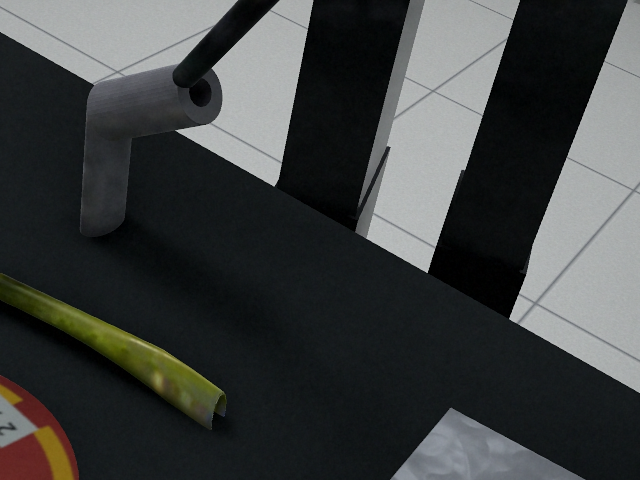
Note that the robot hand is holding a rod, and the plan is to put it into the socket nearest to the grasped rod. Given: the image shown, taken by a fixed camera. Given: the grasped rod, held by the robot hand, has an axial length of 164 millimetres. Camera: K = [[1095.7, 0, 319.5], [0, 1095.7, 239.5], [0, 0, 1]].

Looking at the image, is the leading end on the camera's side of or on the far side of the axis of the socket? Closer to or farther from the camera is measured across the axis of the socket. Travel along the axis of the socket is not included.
Camera's side
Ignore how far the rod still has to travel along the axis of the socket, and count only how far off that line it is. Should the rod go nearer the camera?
No
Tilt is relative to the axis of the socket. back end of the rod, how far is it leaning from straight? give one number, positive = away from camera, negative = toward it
-14°
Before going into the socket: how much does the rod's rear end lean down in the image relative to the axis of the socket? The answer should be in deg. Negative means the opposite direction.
-19
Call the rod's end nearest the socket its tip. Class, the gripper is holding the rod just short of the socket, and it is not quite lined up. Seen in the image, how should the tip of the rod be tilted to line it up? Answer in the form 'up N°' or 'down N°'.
up 19°
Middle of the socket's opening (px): (200, 92)
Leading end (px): (182, 79)
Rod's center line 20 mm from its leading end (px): (214, 45)
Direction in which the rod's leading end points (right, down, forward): [-0.52, 0.32, 0.79]
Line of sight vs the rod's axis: 37°
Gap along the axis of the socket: 1.9 mm
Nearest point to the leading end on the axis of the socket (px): (205, 91)
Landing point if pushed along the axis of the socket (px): (177, 80)
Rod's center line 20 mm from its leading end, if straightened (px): (236, 67)
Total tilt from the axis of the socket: 24°
